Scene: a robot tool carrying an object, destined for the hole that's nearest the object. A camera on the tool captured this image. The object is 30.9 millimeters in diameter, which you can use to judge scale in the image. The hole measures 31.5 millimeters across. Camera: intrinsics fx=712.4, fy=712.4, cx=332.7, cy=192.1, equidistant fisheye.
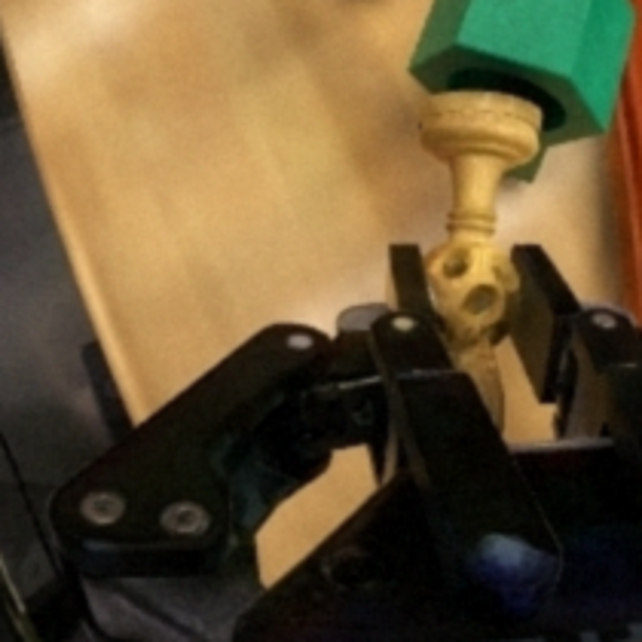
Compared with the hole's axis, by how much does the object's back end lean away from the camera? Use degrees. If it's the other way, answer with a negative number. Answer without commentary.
+2

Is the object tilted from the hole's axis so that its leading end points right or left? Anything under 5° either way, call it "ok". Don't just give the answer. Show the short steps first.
Leading end at (479, 113)
50 mm back along its center line: (465, 318)
If it were straight, that would be at (410, 305)
The difference has a component of 56.3 px right
At about 4.31 px/mm, that's 56.3 / 4.31 = 13.1 mm
Its back end leans asin(13.1 / 50) = 15° that way, so its leading end points left
Answer: left

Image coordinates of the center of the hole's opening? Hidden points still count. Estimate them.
(505, 101)

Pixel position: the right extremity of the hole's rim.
(565, 122)

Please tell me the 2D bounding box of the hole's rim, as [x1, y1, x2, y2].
[446, 68, 566, 131]

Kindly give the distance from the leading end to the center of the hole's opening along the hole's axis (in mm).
5.1 mm

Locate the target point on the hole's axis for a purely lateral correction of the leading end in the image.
(499, 119)

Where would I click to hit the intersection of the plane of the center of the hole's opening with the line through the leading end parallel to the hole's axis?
(485, 95)

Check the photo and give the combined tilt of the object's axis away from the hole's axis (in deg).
15°
